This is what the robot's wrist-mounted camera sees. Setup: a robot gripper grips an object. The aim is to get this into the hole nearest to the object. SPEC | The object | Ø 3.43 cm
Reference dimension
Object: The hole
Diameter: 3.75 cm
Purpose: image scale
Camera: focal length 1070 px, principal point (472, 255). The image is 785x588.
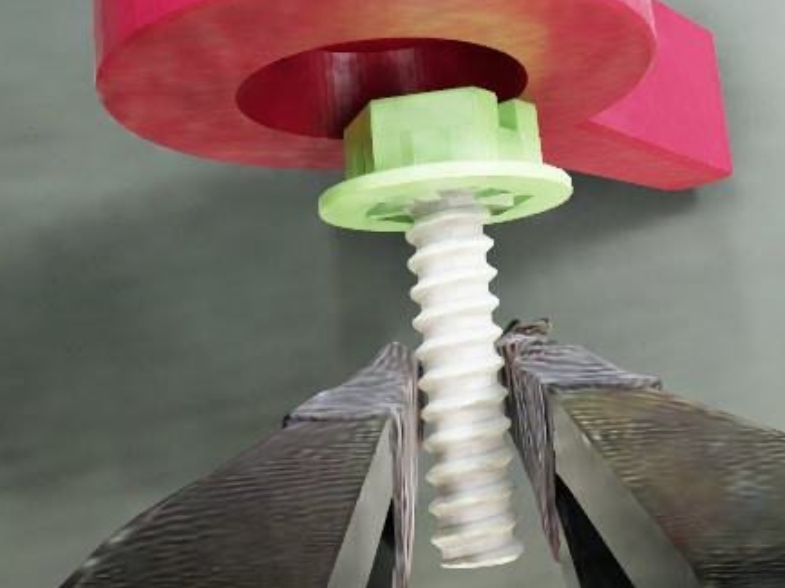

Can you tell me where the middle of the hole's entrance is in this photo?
(383, 94)

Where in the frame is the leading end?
(438, 116)

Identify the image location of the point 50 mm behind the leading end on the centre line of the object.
(472, 485)

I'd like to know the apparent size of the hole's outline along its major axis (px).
293 px

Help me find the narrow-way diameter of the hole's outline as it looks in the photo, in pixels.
100 px

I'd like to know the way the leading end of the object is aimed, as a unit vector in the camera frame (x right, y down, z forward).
[-0.09, -0.98, 0.15]

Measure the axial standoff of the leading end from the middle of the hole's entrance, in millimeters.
0.6 mm

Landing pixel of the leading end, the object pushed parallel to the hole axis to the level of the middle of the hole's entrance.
(437, 112)

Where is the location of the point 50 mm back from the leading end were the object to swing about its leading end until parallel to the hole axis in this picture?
(474, 485)

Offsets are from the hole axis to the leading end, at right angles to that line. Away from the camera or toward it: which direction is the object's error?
Away from the camera.

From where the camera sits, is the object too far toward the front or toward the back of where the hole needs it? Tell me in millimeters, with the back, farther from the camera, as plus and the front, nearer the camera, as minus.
+9.1 mm

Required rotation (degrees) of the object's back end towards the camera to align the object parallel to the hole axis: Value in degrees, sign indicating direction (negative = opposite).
2

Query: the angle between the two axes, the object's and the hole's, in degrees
2°
